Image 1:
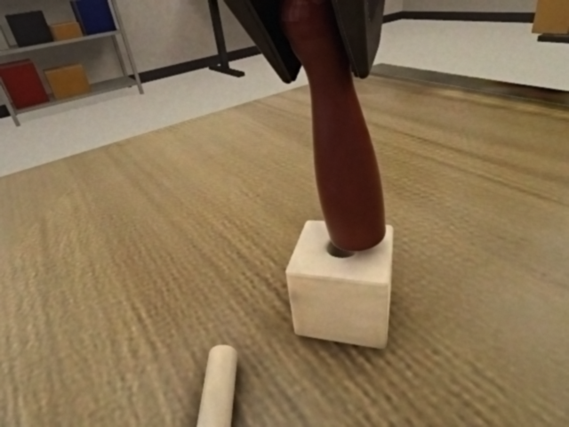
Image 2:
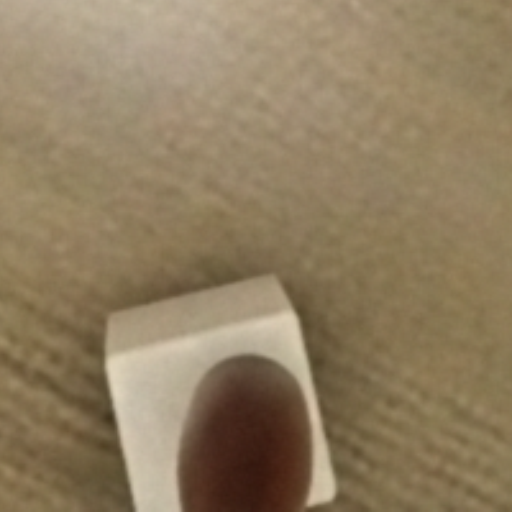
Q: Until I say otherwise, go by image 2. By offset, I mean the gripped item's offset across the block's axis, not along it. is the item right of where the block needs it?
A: yes

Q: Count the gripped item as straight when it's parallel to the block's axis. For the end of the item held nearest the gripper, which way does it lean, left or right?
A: left

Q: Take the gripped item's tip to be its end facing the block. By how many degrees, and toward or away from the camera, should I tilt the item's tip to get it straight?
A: 2 degrees, away from the camera.

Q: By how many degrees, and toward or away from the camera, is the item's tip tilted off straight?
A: 2 degrees, toward the camera.

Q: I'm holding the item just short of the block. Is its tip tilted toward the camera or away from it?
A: Toward the camera.

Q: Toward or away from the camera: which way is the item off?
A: Toward the camera

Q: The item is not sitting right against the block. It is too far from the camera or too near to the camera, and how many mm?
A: Too near to the camera, by 2 mm.

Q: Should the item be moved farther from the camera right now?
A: Yes
